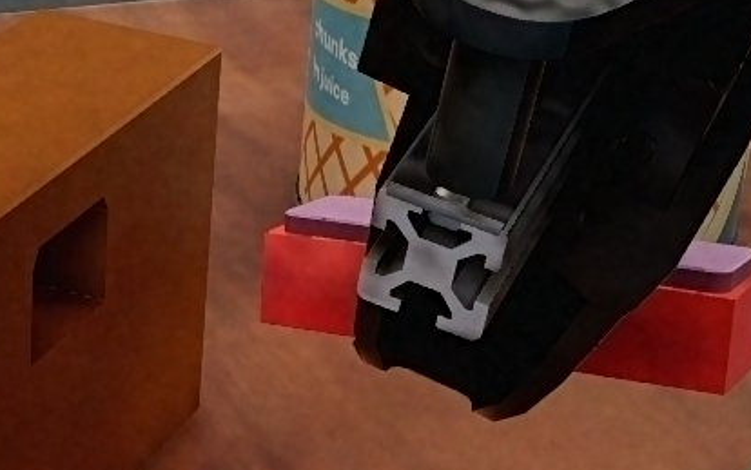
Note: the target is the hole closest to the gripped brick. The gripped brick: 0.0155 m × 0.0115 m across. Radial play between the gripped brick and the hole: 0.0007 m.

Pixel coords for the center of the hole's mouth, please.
(70, 278)
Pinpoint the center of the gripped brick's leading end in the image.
(293, 255)
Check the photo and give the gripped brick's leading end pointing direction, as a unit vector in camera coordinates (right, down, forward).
[-0.89, -0.16, 0.42]
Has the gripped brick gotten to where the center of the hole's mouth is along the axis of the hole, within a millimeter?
no
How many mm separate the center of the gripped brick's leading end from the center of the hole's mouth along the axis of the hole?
19.6 mm
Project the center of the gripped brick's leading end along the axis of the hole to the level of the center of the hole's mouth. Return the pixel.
(124, 214)
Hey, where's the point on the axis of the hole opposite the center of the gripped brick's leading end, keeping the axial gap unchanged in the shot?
(243, 322)
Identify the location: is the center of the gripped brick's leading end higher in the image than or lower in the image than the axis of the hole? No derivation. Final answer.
higher
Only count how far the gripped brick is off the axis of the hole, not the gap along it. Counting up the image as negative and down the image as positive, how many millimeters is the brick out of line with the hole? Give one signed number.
-7.9 mm
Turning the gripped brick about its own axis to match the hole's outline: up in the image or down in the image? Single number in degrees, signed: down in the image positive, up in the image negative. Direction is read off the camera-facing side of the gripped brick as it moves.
13
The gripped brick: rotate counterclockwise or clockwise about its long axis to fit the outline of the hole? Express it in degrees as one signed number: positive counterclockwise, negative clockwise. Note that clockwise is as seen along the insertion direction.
13
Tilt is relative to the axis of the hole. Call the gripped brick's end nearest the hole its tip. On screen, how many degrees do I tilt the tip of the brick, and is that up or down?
5°, up
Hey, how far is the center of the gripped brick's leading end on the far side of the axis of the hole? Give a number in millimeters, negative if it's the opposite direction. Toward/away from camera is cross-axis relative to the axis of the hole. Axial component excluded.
10.1
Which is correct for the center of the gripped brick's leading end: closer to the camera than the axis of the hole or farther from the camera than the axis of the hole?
farther
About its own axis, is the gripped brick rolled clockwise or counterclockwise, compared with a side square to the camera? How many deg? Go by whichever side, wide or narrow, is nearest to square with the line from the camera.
12° counterclockwise
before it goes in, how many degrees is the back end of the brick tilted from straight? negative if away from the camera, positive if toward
+5°
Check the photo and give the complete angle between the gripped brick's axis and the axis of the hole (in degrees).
7
